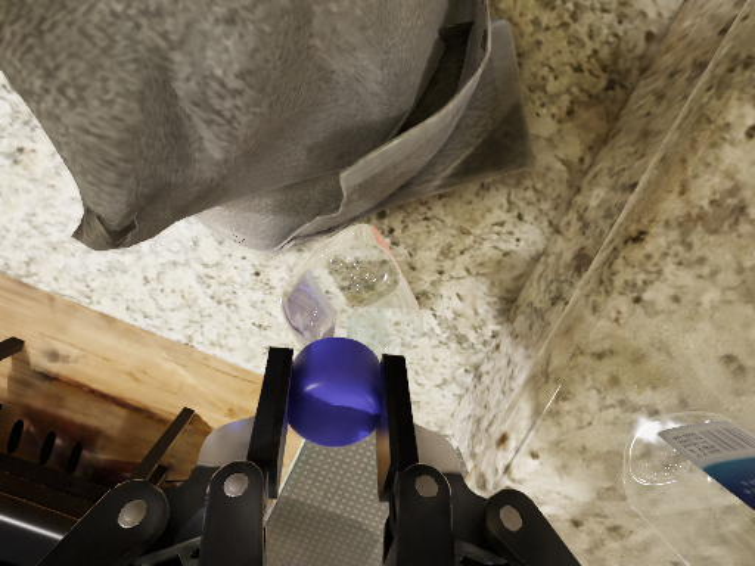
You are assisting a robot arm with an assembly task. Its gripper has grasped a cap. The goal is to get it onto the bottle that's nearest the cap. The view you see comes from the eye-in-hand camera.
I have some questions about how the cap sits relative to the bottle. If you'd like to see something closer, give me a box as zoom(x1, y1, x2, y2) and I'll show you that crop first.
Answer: zoom(240, 270, 410, 440)
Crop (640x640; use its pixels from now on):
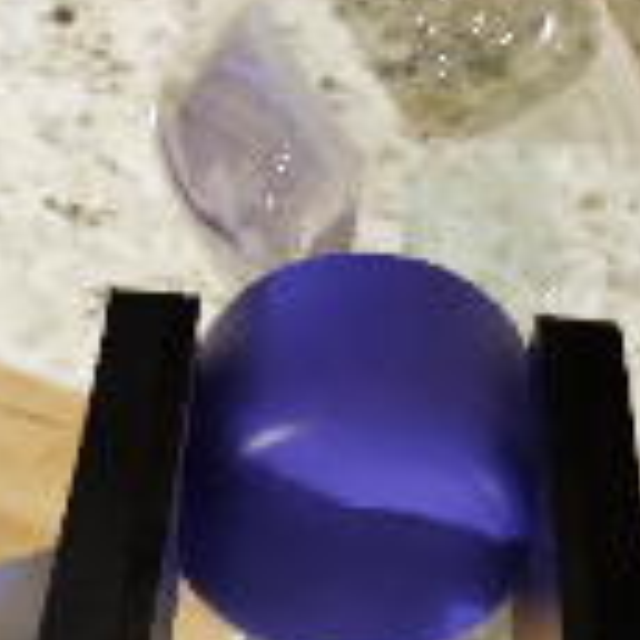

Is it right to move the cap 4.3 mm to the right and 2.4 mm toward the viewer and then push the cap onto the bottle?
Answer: No. Swing the cap's rear end 13° toward the viewer, pivoting on its leading end. Then make that move, and guide it straight on.
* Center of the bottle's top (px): (415, 314)
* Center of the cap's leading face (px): (364, 390)
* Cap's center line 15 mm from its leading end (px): (356, 509)
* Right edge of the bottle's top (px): (544, 322)
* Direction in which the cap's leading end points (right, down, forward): [-0.05, -0.45, 0.89]
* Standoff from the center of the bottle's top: 12.4 mm
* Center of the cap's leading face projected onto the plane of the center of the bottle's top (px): (370, 334)
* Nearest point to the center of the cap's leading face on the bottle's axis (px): (413, 369)
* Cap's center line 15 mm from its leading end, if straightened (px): (355, 473)
